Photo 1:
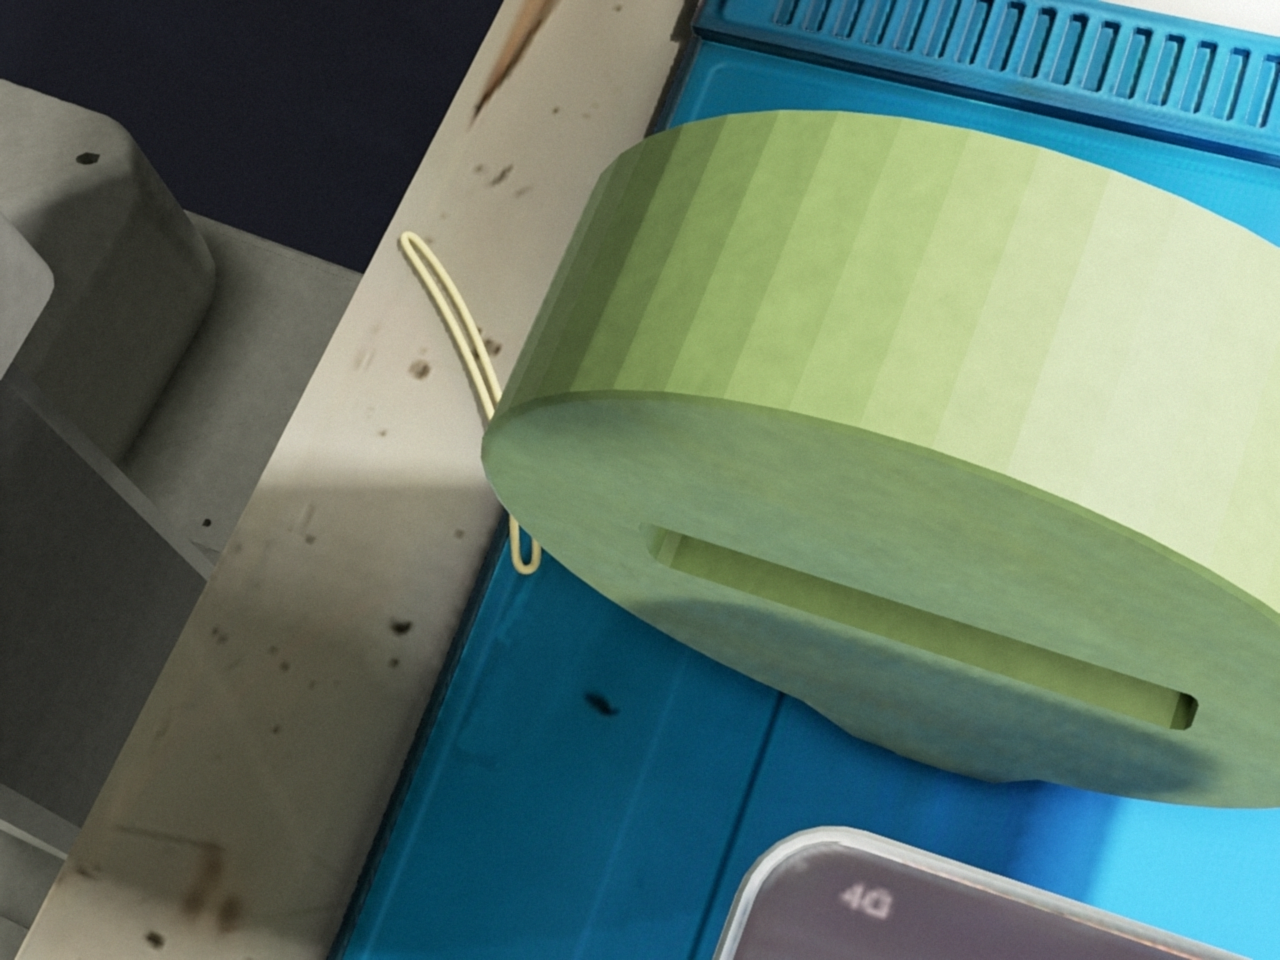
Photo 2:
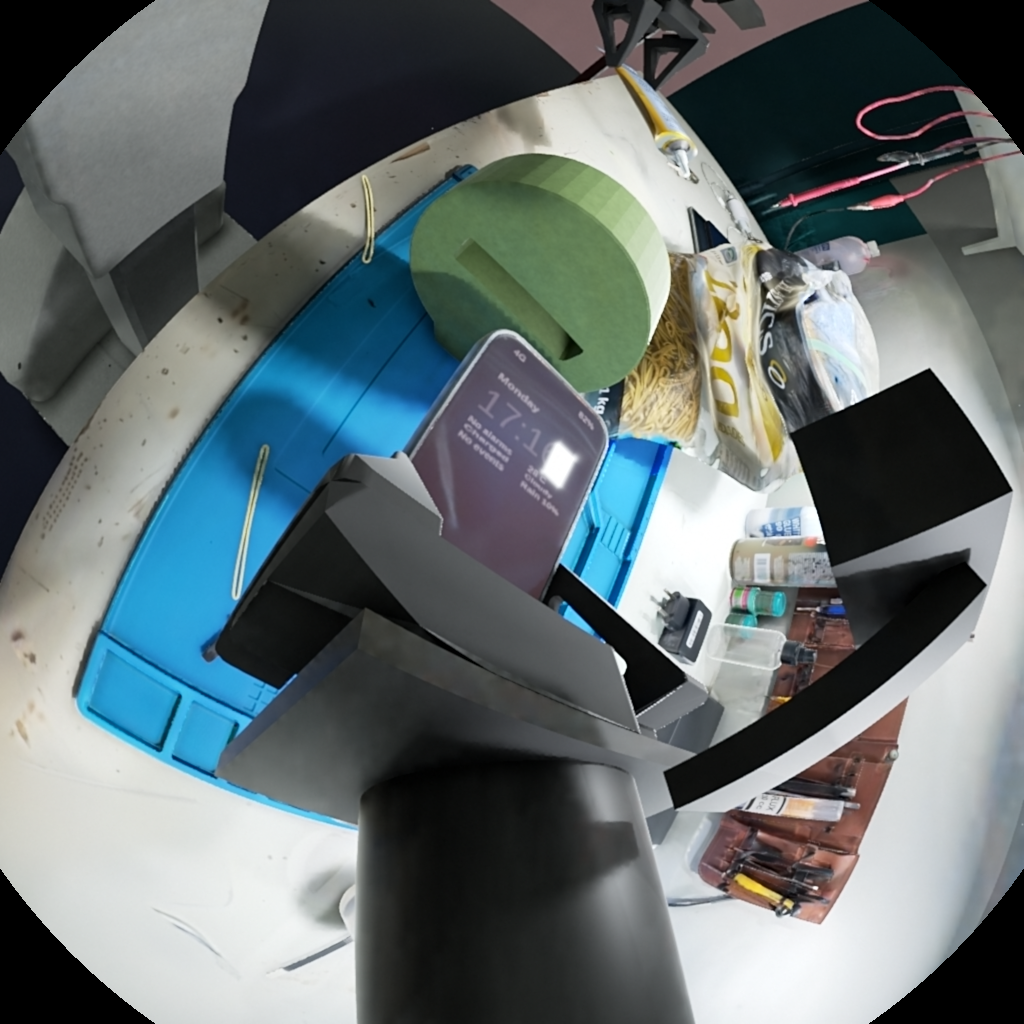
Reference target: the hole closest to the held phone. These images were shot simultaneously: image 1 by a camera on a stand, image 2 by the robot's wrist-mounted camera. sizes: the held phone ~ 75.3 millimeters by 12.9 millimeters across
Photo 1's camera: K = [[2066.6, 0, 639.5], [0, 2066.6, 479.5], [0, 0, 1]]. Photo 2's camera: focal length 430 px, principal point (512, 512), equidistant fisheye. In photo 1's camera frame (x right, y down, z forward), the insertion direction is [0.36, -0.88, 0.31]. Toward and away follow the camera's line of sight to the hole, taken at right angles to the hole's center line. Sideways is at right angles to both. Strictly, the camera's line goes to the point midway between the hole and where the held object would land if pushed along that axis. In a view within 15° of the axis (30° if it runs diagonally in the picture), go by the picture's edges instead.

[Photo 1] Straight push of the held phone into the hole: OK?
No. Move the held phone 30 mm left and 17 mm away from the camera. Then slide it straight in.
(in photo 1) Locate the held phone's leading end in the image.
(1057, 901)
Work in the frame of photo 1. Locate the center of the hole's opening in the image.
(909, 625)
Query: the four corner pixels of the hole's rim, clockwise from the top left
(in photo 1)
(634, 518), (1201, 698), (1188, 734), (652, 562)
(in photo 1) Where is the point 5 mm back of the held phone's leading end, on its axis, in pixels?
(1046, 939)
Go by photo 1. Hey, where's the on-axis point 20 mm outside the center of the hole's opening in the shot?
(862, 757)
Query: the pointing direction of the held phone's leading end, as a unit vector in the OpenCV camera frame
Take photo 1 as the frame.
[0.35, -0.88, 0.33]
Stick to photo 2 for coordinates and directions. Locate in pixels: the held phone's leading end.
(555, 380)
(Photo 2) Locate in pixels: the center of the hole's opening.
(519, 302)
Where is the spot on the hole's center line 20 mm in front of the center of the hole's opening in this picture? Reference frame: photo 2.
(500, 326)
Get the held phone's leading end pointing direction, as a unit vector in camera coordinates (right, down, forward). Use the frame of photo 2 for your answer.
[0.42, -0.84, 0.35]
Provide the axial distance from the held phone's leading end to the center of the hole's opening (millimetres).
33
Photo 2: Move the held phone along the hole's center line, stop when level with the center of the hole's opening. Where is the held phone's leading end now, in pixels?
(580, 335)
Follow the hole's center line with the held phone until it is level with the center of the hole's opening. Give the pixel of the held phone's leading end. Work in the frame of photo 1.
(1133, 663)
